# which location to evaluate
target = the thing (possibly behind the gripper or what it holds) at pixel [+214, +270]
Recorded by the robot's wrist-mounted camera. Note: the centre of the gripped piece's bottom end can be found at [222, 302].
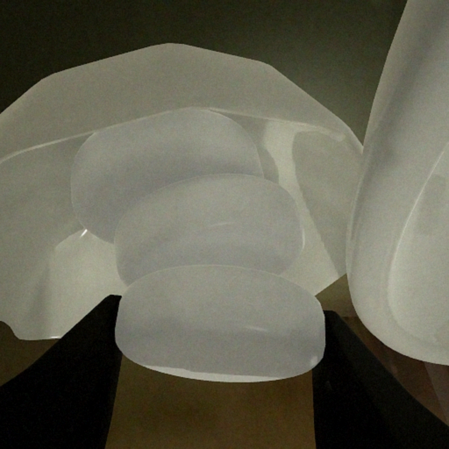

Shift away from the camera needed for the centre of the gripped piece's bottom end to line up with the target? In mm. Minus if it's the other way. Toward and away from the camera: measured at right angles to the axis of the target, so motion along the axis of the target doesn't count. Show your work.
Leading end at [222, 302], target at [214, 270]
Gap along the axis ≈ 7.9 mm
Pushed straight on, it lands at [216, 270]
Its miss has a component of 0.4 px toward the camera
Scale that way ≈ 1.81 px/mm
Offset = 0.4 / 1.81 = 0.2 mm
Final answer: 0.2
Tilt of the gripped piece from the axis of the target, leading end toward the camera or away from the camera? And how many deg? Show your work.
Leading end at [222, 302]
10 mm back along its center line: [219, 347]
If it were straight, that would be at [231, 346]
The difference has a component of 0.3 px toward the camera
At about 1.34 px/mm, that's 0.3 / 1.34 = 0.2 mm
Its tail end leans asin(0.2 / 10) = 1° that way, so its leading end points away from the camera
Final answer: 1 degree away
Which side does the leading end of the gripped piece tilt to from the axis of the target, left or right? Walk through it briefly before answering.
Leading end at [222, 302]
10 mm back along its center line: [219, 347]
If it were straight, that would be at [231, 346]
The difference has a component of 11.7 px left
At about 4.75 px/mm, that's 11.7 / 4.75 = 2.5 mm
Its tail end leans asin(2.5 / 10) = 14° that way, so its leading end points right
Final answer: right
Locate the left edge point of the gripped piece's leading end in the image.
[127, 299]
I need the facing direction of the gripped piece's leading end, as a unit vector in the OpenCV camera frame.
[0.06, -0.87, 0.50]
